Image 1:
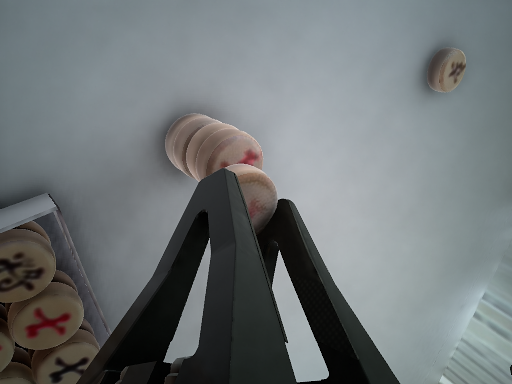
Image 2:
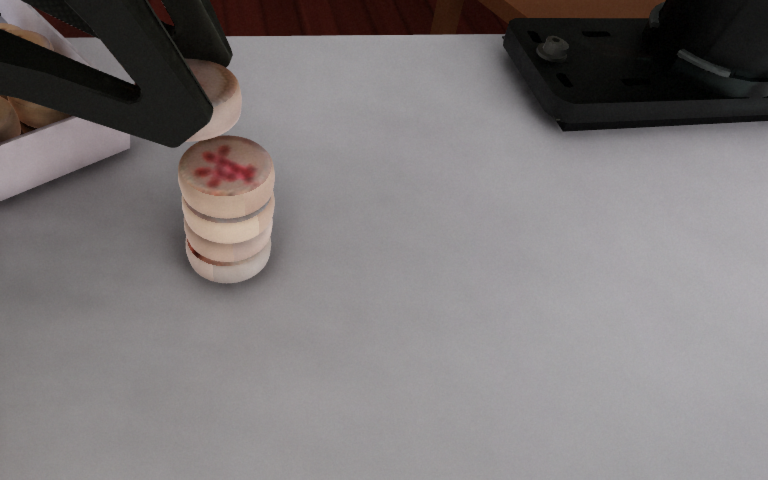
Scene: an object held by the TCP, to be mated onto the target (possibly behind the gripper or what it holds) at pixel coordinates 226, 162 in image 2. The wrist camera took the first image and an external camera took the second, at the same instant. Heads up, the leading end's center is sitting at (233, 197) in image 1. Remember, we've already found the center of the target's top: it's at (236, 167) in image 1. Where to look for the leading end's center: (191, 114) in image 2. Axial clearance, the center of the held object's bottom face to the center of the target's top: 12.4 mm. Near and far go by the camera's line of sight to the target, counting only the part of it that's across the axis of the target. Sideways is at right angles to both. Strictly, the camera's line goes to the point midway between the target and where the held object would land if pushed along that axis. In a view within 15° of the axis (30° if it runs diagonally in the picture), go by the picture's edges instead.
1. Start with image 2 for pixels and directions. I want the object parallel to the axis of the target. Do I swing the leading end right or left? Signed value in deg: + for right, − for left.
0
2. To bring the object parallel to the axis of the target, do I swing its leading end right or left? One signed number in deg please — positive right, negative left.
0
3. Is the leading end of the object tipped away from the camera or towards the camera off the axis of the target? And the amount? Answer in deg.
3° towards
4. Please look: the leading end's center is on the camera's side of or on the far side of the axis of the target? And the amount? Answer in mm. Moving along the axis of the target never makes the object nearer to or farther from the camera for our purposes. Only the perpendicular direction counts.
6 mm to the far side
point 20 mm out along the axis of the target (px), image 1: (265, 186)
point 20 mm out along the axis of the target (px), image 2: (220, 104)
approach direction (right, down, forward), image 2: [-0.13, 0.65, 0.75]
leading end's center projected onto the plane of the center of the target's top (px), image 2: (196, 150)
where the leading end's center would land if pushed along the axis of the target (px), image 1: (217, 184)
